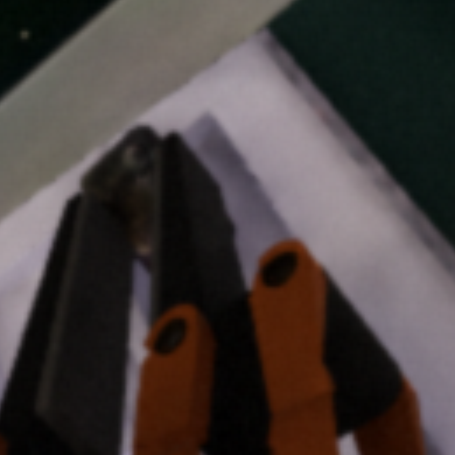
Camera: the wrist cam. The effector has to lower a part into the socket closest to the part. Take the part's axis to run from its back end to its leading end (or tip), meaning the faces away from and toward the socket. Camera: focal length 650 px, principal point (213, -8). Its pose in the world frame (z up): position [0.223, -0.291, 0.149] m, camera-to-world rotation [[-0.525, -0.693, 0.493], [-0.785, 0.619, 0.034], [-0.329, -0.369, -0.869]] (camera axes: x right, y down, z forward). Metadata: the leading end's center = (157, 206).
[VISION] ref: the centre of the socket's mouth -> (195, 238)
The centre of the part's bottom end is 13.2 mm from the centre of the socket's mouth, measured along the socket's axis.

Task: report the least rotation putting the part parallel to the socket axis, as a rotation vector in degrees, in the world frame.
[3, 21, 0]

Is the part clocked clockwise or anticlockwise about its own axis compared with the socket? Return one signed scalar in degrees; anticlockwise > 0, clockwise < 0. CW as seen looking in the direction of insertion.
4

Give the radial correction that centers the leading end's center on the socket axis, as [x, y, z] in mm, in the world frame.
[-9.7, -0.7, 0.0]

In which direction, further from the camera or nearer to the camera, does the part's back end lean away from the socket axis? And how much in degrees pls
13 deg nearer

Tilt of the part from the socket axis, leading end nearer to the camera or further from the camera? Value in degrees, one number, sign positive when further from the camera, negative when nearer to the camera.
13

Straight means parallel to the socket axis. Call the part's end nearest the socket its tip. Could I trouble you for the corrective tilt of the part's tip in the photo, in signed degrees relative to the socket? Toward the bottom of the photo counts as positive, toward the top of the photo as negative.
+17°

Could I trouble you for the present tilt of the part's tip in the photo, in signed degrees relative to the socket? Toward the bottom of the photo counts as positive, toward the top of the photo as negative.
-17°

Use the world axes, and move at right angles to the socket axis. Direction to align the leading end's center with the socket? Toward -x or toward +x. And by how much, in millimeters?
9.7 mm -x

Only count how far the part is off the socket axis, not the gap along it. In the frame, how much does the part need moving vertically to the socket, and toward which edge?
6.6 mm, toward the bottom edge

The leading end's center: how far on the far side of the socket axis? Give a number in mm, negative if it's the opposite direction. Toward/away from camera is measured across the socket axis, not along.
7.2
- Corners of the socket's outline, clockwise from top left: (86, 205), (209, 108), (322, 277), (178, 387)
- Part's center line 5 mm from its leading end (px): (152, 211)
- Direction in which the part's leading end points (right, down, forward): [0.16, 0.06, 0.99]
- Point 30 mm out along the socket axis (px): (150, 233)
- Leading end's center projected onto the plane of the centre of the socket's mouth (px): (175, 210)
